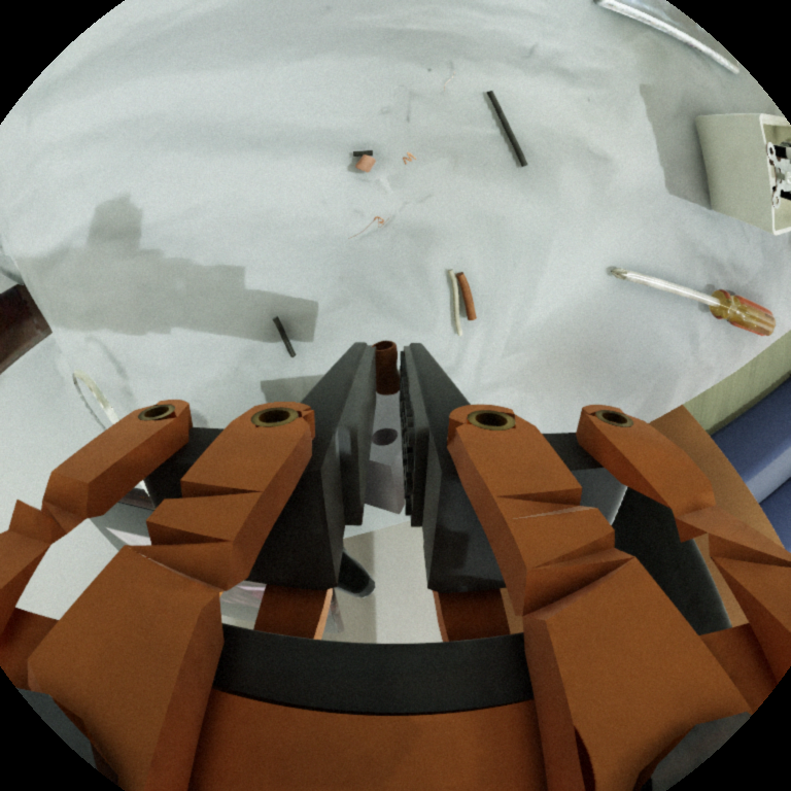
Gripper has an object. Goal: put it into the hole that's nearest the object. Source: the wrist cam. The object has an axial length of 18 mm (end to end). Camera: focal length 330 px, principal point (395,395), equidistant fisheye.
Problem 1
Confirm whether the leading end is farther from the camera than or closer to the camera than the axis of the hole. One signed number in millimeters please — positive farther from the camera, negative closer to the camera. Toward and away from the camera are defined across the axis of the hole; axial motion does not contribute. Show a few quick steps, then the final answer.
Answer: Leading end at (389,390), hole at (384,436)
Gap along the axis ≈ 24.9 mm
Pushed straight in, it lands at (396,442)
Its miss has a component of 7.6 px closer to the camera
Scale that way ≈ 1.69 px/mm
Offset = 7.6 / 1.69 = 4.5 mm
Answer: -4.5
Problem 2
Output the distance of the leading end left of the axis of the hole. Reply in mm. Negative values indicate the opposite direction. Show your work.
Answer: Leading end at (389,390), hole at (384,436)
Gap along the axis ≈ 24.9 mm
Pushed straight in, it lands at (396,442)
Its miss has a component of 11.0 px right
Scale that way ≈ 2.52 px/mm
Offset = 11.0 / 2.52 = 4.4 mm
Answer: -4.4
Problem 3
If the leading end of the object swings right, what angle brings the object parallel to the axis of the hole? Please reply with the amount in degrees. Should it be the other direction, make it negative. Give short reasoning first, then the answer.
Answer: Leading end at (389,390)
10 mm back along its center line: (386,365)
If it were straight, that would be at (385,365)
The difference has a component of 0.4 px right
At about 3.03 px/mm, that's 0.4 / 3.03 = 0.1 mm
Its rear end leans asin(0.1 / 10) = 1° that way, so its leading end points left
Answer: 1
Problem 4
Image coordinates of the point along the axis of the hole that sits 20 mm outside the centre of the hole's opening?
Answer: (377,396)
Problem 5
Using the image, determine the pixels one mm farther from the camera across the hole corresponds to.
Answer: 1.7
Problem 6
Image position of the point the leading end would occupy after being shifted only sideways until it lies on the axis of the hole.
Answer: (375,385)
